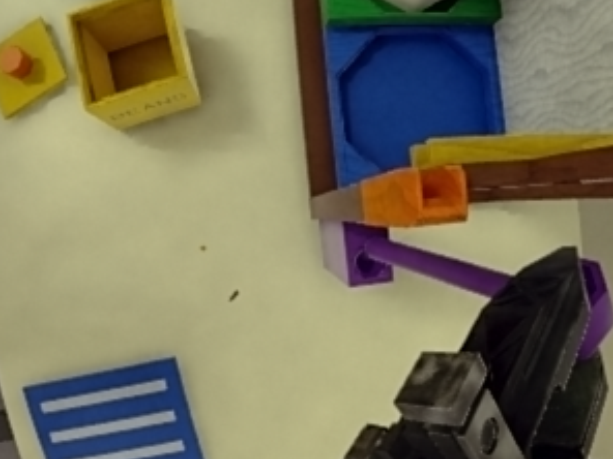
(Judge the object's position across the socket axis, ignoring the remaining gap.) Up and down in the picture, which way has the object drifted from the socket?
Up

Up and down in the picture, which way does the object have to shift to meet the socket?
Down

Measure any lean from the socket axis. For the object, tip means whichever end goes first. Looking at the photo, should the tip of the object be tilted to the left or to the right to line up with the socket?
To the right.

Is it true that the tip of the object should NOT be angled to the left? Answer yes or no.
yes

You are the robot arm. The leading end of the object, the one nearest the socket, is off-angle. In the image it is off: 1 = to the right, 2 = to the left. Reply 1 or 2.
2

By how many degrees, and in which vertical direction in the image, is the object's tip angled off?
7° up

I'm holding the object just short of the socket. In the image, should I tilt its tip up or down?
Down
